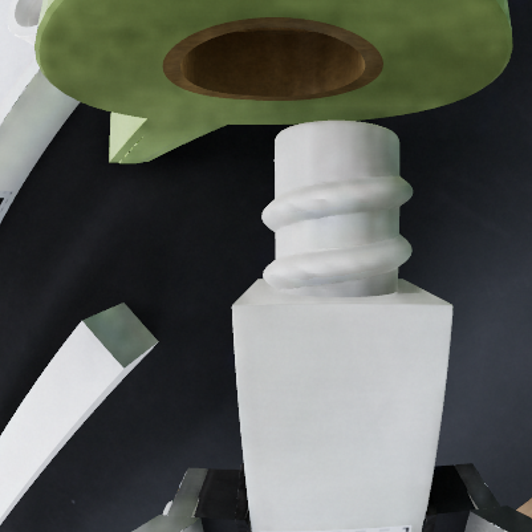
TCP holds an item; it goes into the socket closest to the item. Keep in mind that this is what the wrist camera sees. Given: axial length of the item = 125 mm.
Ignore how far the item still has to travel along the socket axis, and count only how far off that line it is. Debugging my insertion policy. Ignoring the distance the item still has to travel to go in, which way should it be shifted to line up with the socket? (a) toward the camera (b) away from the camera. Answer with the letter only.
a
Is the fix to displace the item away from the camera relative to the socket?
No
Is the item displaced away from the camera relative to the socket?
Yes
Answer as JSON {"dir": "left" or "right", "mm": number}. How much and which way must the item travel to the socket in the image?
{"dir": "left", "mm": 10.3}
